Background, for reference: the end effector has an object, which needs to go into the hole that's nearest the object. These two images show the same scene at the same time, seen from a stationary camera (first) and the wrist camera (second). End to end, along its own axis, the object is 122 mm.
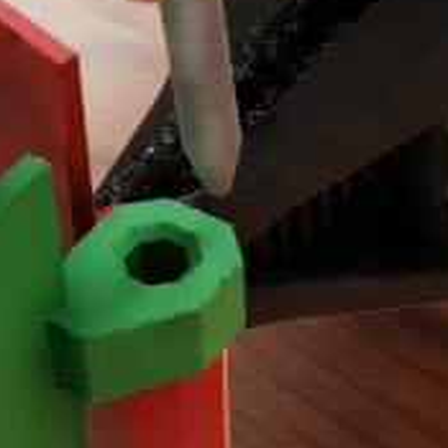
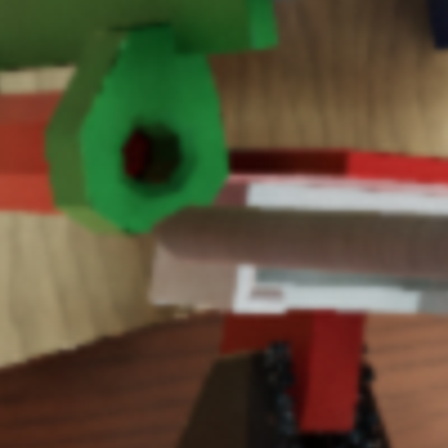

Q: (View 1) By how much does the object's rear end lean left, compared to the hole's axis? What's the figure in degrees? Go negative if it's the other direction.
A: 5
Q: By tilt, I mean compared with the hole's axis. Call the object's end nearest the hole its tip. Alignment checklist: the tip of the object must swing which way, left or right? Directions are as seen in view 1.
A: left
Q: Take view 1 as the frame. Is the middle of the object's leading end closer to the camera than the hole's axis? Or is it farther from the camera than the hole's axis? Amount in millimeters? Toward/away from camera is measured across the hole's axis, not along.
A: Farther, 4.7 mm
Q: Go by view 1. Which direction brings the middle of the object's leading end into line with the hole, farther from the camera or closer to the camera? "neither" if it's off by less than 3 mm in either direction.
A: Closer
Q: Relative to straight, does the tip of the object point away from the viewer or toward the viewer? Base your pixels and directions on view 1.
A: toward
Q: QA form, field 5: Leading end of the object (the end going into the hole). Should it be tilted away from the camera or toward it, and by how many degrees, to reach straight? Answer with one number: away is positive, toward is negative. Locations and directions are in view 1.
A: 7°
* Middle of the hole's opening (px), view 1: (156, 253)
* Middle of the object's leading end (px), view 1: (219, 191)
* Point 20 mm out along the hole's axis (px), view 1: (145, 101)
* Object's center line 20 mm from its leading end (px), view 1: (193, 23)
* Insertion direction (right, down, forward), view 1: [0.12, 0.79, 0.60]
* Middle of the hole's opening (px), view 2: (157, 153)
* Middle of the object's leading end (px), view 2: (158, 231)
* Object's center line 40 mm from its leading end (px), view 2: (402, 243)
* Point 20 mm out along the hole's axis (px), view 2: (243, 153)
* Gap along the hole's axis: 4.1 mm
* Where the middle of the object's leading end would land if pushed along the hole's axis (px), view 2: (142, 230)
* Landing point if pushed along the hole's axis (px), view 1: (220, 220)
